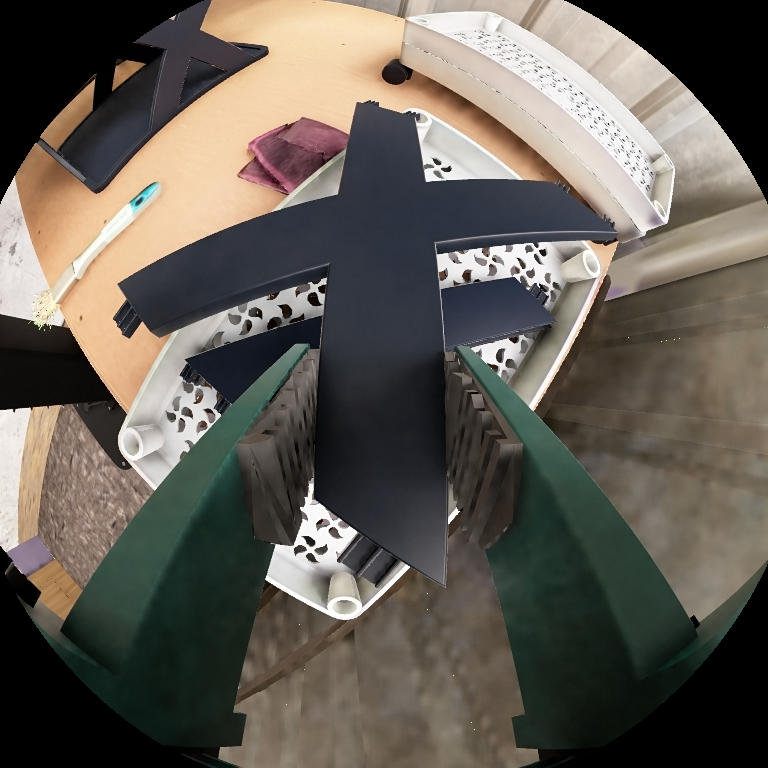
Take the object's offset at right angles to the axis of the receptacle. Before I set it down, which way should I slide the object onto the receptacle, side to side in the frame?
Right
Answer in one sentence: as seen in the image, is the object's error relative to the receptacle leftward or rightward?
Its error is leftward.
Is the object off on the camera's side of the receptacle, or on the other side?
the other side
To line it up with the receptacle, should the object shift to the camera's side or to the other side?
the camera's side
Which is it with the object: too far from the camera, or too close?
Too far from the camera, 25.6 mm.
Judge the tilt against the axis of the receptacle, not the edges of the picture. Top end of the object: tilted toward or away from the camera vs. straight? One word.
away
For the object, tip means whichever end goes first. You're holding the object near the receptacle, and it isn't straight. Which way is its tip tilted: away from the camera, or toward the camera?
toward
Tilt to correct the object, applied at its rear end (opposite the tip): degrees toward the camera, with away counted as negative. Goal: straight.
12°
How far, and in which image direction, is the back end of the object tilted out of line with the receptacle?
10° to the left
